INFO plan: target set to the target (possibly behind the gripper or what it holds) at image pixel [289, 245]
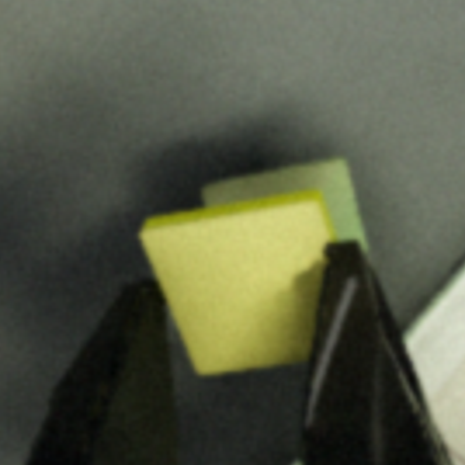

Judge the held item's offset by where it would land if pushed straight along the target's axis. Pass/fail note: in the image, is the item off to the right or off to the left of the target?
Off to the left

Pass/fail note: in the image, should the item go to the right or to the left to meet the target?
To the right

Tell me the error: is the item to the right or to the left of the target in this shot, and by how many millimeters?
To the left, 3.2 millimeters

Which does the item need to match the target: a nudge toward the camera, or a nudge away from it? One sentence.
It needs a nudge away from the camera.

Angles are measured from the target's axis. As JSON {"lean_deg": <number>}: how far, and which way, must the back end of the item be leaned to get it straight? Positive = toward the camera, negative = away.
{"lean_deg": 17}

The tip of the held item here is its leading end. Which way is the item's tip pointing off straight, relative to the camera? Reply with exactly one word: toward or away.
toward

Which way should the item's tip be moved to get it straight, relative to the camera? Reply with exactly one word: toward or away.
away
